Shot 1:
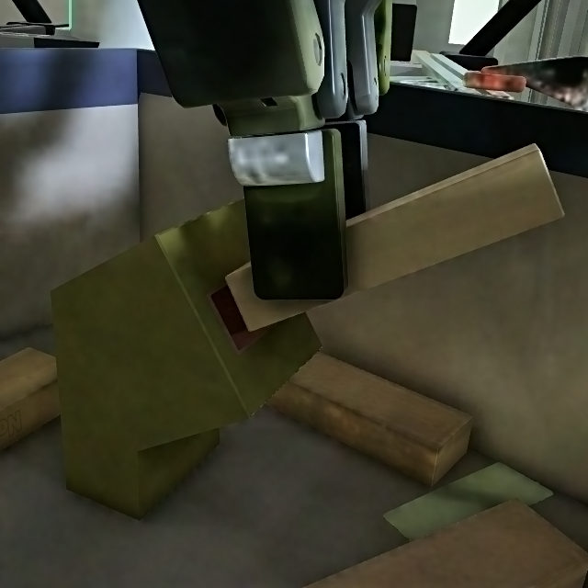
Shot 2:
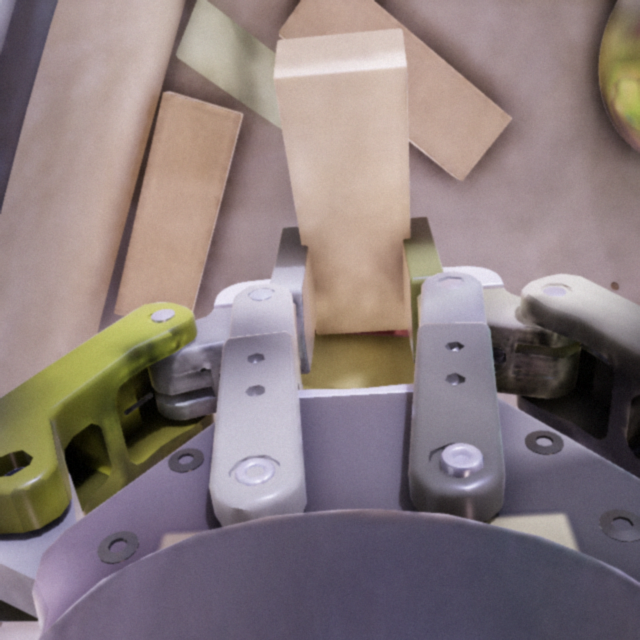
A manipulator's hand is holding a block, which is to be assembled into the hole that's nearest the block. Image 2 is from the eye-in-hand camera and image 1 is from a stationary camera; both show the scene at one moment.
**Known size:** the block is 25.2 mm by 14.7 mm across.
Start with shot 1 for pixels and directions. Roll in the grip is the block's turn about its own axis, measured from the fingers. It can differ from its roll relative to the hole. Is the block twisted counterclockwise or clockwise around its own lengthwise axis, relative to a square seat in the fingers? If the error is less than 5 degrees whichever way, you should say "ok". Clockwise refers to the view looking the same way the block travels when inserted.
ok
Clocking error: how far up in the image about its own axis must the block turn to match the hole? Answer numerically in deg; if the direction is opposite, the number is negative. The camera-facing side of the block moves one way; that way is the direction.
-1
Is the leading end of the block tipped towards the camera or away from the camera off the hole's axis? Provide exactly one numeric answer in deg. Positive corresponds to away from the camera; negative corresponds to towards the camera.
-12
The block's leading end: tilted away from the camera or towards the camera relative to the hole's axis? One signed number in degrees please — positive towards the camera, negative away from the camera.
12
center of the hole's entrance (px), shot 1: (250, 305)
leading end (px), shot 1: (253, 292)
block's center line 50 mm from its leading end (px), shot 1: (438, 220)
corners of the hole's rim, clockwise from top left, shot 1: (210, 295), (261, 263), (286, 313), (238, 351)
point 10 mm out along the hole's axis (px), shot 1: (280, 292)
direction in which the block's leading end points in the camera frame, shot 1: [-0.87, 0.33, 0.36]
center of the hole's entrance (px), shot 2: (361, 310)
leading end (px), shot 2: (363, 312)
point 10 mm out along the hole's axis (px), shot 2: (366, 286)
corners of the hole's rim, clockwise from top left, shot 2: (314, 287), (406, 292), (410, 335), (314, 330)
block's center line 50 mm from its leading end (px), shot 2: (349, 159)
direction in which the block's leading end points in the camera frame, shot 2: [0.11, 0.66, 0.74]
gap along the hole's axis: 2.8 mm
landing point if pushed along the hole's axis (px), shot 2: (362, 318)
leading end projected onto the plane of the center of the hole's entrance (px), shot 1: (245, 295)
